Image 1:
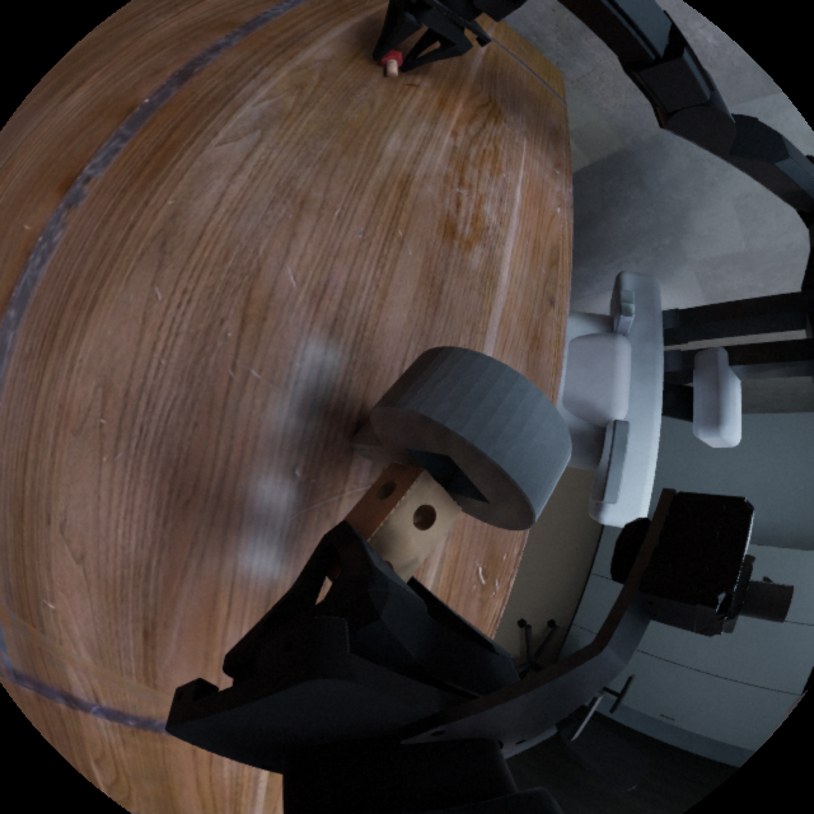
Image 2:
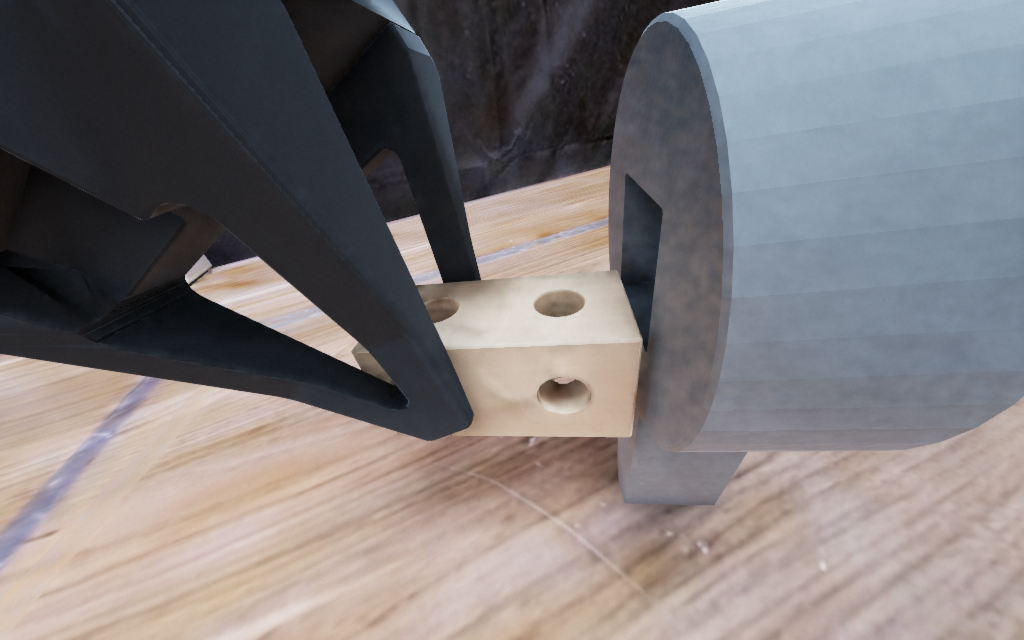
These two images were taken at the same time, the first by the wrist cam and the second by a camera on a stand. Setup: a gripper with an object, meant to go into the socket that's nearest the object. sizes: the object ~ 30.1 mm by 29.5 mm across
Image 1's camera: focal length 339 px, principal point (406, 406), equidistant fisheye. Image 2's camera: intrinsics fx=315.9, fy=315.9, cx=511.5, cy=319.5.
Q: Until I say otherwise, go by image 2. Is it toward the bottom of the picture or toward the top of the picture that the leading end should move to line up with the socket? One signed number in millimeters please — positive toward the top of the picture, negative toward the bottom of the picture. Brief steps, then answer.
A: Leading end at (624, 349), socket at (635, 258)
Gap along the axis ≈ 3.0 mm
Pushed straight in, it lands at (637, 349)
Its miss has a component of 90.5 px toward the bottom of the picture
Scale that way ≈ 4.19 px/mm
Offset = 90.5 / 4.19 = 21.6 mm
So: +21.6
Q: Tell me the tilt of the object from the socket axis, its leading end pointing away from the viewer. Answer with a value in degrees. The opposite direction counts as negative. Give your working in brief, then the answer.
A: If it were straight, the object would be seen about 80° from end-on
It's seen about 81° from end-on
Its rear end leans 81 - 80 = 1° away from the viewer, so its leading end points toward the viewer
So: -1
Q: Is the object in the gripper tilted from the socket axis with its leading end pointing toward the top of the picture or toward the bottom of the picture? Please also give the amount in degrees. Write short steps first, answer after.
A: Leading end at (624, 349)
30 mm back along its center line: (506, 354)
If it were straight, that would be at (506, 356)
The difference has a component of 2.2 px toward the top of the picture
At about 3.78 px/mm, that's 2.2 / 3.78 = 0.6 mm
Its rear end leans asin(0.6 / 30) = 1° that way, so its leading end points toward the bottom of the picture
So: 1° down
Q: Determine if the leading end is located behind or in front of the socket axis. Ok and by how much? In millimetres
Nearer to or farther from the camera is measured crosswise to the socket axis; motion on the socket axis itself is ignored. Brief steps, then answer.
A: Image 2: leading end at (624, 349), socket at (635, 258)
Image 1: leading end at (426, 484), socket at (446, 475)
Let g be the gap along the axis, d the offset away from image 2's camera, and s the offset downward in image 2
s ≈ 21.6 mm
In image 2 it looks 3.3 mm out along the axis: 0.98 g + 0.21 d - 0.03 s = 3.3
In image 1 it looks -5.0 mm across the axis (right is positive): -1.0 d - 0.02 s = -5.0
Solving: g = 3.0 mm, d = 4.6 mm
So: 4.6 mm behind
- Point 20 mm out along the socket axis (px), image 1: (417, 513)
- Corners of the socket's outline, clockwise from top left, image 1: (404, 447), (448, 455), (491, 504), (444, 490)
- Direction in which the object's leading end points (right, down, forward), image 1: [0.61, -0.70, 0.38]
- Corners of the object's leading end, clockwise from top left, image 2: (618, 268), (643, 339), (632, 438), (613, 355)
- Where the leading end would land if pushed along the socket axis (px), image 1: (430, 479)
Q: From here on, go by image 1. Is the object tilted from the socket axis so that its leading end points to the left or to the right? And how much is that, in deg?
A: 0°
